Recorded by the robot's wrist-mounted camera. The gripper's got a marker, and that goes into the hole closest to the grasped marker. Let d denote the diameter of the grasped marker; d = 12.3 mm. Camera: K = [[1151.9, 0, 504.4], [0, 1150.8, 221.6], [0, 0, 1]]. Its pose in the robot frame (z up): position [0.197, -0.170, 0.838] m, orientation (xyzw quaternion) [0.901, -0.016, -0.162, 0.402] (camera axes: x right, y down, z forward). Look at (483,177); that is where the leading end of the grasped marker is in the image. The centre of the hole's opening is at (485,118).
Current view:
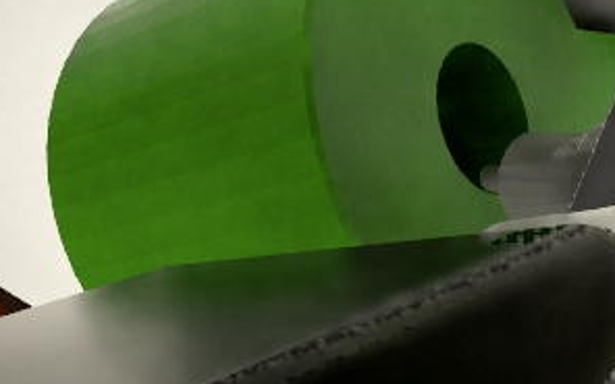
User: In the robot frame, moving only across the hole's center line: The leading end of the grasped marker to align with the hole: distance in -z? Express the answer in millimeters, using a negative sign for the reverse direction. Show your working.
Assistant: Move down in the image ≈ -6.1 mm, along [0.31, -0.74, 0.60]
Move away from the camera ≈ 8.0 mm, along [0.23, -0.55, -0.80]
z: -6.1 × 0.6 + 8.0 × -0.8 = -10.1 mm
=> 10.1
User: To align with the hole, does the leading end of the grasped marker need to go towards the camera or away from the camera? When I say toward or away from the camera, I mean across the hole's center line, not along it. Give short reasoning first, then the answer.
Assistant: Leading end at (483,177), hole at (485,118)
Gap along the axis ≈ 3.3 mm
Pushed straight in, it lands at (458,183)
Its miss has a component of 42.5 px towards the camera
Scale that way ≈ 5.28 px/mm
Offset = 42.5 / 5.28 = 8.0 mm
=> Away
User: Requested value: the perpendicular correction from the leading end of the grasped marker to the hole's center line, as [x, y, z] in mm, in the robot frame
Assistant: [-0.1, 0.1, -10.1]
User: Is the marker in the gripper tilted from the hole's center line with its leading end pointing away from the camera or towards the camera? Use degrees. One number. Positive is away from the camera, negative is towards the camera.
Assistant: 11
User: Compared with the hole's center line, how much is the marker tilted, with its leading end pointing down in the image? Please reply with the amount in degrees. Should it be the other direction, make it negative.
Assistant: -11
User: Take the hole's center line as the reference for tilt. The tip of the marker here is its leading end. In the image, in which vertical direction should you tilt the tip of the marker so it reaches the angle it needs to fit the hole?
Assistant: Down
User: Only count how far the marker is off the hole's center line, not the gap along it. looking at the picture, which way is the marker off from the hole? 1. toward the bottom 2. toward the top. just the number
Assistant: 1
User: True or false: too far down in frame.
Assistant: True
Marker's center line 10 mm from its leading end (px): (556,182)
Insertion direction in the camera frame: [-0.81, 0.17, 0.56]
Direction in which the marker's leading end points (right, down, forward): [-0.73, -0.07, 0.68]
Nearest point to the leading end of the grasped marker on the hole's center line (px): (509,111)
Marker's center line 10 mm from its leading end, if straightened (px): (564,158)
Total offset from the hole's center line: 10.1 mm
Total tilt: 16 degrees
